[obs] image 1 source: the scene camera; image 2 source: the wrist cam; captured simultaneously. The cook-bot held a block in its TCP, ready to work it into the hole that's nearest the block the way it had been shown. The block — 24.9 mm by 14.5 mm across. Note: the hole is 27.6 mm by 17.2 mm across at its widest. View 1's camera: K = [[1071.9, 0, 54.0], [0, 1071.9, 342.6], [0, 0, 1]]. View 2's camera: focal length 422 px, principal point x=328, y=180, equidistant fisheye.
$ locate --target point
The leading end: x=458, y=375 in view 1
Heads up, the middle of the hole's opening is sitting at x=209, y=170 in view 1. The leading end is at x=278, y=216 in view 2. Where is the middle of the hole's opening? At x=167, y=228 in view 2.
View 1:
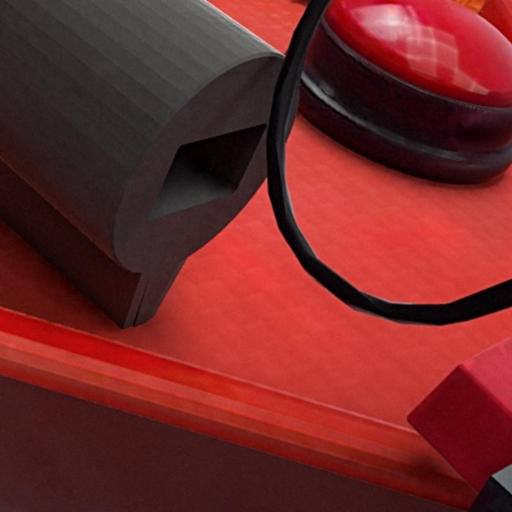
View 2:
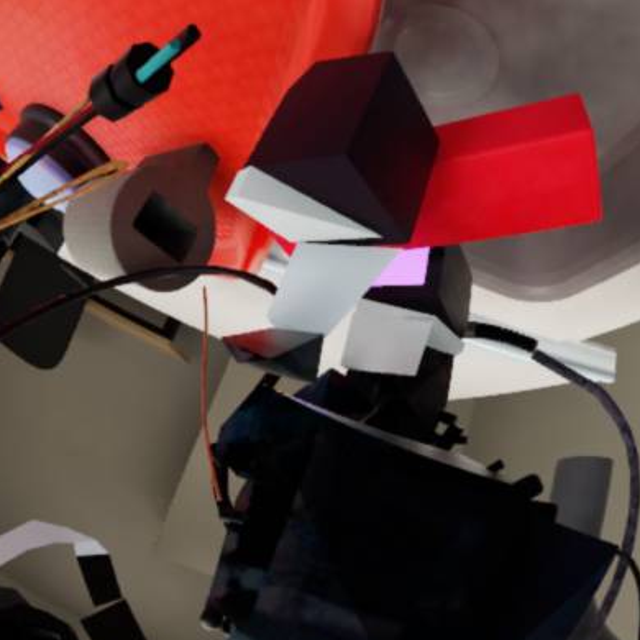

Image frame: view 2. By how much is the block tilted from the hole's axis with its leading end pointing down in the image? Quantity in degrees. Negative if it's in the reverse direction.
6
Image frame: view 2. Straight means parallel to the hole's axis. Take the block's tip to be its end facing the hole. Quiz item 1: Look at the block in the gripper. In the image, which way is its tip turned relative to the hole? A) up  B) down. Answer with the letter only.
B
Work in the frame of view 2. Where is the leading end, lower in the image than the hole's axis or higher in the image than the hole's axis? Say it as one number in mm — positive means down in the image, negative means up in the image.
-3.1
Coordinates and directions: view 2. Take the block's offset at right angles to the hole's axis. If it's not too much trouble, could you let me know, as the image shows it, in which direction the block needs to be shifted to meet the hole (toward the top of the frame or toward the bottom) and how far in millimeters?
Toward the bottom of the frame, 3.1 mm
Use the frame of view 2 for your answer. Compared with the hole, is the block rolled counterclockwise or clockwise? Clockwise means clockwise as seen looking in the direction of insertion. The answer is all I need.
Clockwise
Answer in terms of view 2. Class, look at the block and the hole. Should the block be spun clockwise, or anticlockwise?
anticlockwise
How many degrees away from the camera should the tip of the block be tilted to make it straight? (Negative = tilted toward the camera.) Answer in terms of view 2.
4°
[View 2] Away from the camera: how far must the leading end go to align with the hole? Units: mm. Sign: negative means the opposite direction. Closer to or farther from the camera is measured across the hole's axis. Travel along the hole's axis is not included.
0.5
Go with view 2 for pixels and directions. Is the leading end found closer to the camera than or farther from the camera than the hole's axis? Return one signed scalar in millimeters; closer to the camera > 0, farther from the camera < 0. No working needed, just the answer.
0.5
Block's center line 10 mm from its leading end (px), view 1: x=502, y=418
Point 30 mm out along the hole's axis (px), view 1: x=325, y=263
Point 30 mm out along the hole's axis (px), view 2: x=214, y=227
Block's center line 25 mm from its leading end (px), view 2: x=354, y=203
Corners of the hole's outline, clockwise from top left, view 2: x=153, y=188, x=200, y=230, x=181, y=265, x=131, y=225
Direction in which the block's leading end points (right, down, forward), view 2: [-0.84, 0.18, 0.52]
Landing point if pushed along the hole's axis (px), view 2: x=166, y=220
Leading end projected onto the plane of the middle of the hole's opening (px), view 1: x=211, y=178
